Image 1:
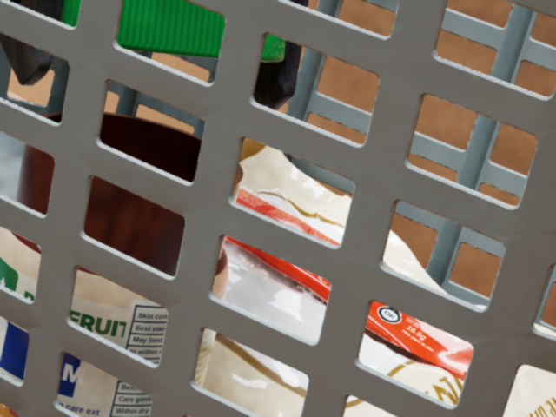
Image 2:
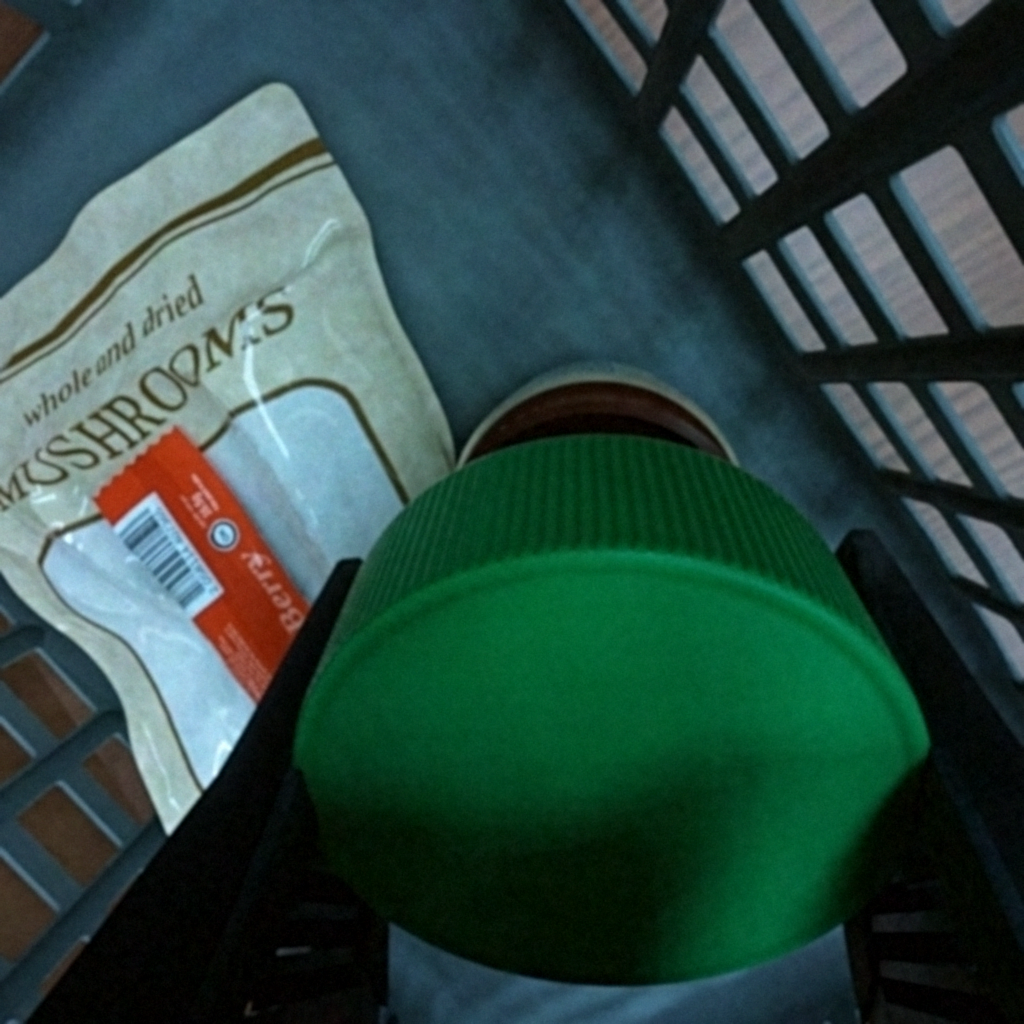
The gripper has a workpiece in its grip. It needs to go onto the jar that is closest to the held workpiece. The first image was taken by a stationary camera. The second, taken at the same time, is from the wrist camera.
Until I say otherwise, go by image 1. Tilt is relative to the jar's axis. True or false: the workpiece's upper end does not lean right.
true
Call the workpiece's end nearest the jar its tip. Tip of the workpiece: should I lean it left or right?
Left.
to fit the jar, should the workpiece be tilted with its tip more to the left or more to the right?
left
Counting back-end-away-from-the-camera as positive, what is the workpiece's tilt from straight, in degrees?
12.6 degrees
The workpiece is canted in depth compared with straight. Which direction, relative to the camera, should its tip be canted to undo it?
Away from the camera
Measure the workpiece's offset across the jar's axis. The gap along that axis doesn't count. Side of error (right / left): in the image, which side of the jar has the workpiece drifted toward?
Left
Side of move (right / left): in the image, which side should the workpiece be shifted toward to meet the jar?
Right
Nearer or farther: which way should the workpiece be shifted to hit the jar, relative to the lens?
Nearer
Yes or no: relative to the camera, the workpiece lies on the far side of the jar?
Yes
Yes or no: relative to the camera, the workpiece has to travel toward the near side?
Yes
